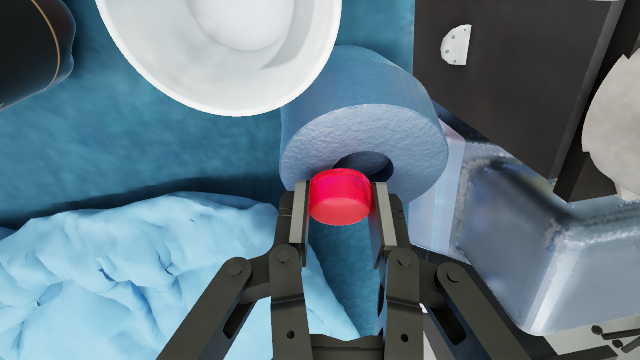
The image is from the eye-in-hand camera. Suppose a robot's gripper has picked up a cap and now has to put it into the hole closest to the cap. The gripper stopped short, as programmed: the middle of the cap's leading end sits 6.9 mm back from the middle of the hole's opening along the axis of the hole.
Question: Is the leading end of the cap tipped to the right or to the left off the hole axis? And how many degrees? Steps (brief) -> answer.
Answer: Leading end at (339, 185)
10 mm back along its center line: (339, 202)
If it were straight, that would be at (340, 201)
The difference has a component of 1.3 px to the left
At about 1.99 px/mm, that's 1.3 / 1.99 = 0.7 mm
Its back end leans asin(0.7 / 10) = 4° that way, so its leading end points to the right
Final answer: right, 4 degrees

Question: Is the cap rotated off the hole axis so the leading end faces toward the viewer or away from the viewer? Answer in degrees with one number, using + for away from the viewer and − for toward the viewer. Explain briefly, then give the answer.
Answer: Leading end at (339, 185)
10 mm back along its center line: (339, 202)
If it were straight, that would be at (340, 201)
The difference has a component of 0.8 px away from the viewer
At about 1.13 px/mm, that's 0.8 / 1.13 = 0.7 mm
Its back end leans asin(0.7 / 10) = 4° that way, so its leading end points toward the viewer
Final answer: -4

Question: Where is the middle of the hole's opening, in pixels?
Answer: (362, 172)

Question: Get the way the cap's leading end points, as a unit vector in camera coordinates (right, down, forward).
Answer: [0.03, -0.83, 0.56]

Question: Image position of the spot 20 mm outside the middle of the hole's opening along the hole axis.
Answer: (367, 203)

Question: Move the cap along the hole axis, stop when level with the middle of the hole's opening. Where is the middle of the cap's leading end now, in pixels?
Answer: (338, 175)

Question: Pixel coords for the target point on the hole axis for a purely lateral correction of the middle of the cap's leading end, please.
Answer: (363, 182)

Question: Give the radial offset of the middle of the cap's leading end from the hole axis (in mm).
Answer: 12.7 mm
